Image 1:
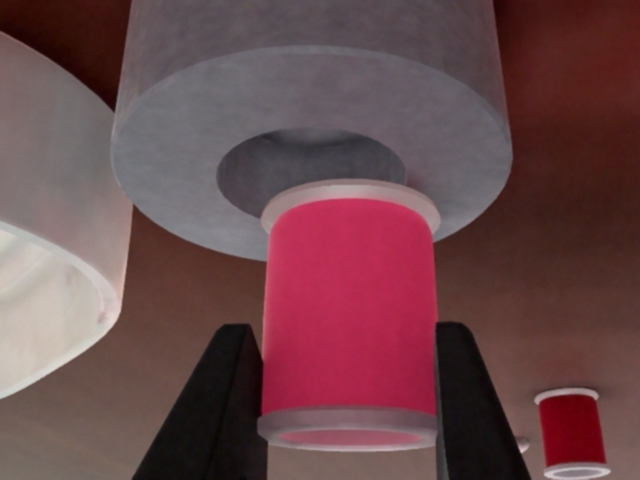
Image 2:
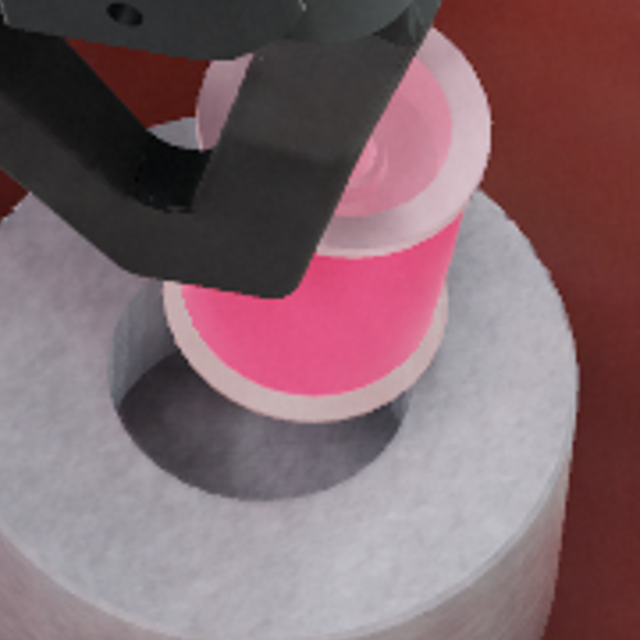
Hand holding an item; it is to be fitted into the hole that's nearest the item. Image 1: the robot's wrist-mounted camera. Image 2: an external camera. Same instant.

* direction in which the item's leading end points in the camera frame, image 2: [-0.08, 0.49, 0.87]
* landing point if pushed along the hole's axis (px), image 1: (349, 188)
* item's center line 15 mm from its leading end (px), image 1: (350, 331)
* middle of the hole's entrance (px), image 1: (311, 182)
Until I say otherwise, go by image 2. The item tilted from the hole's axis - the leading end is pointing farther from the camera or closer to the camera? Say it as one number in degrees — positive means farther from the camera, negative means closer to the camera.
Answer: 3
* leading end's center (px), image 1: (350, 217)
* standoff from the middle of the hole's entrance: 4.3 mm
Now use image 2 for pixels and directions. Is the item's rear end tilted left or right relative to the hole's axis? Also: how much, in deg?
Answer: 5° right
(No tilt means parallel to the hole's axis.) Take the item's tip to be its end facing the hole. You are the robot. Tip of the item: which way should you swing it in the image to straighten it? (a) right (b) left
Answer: a
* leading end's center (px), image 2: (304, 300)
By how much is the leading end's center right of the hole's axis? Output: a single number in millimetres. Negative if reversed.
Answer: 3.1
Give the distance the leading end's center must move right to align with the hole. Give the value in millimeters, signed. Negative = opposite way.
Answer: -3.1
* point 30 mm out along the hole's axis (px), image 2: (272, 159)
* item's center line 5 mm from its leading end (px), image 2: (311, 268)
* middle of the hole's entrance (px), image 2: (260, 370)
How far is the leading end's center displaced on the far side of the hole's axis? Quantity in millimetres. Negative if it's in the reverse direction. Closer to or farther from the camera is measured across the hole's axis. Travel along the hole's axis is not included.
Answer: 4.1
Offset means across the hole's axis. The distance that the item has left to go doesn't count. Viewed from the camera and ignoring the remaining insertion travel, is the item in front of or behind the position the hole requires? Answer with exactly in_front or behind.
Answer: behind
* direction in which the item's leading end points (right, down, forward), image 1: [0.02, -0.93, 0.37]
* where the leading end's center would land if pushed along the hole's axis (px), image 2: (302, 329)
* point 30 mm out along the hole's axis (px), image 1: (310, 414)
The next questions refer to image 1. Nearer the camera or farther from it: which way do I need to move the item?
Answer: Nearer the camera.
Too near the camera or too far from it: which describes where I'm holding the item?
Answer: Too far from it.
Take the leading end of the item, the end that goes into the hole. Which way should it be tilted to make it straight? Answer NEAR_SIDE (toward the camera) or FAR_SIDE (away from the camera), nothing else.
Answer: FAR_SIDE
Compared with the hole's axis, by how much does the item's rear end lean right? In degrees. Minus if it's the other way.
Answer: -1
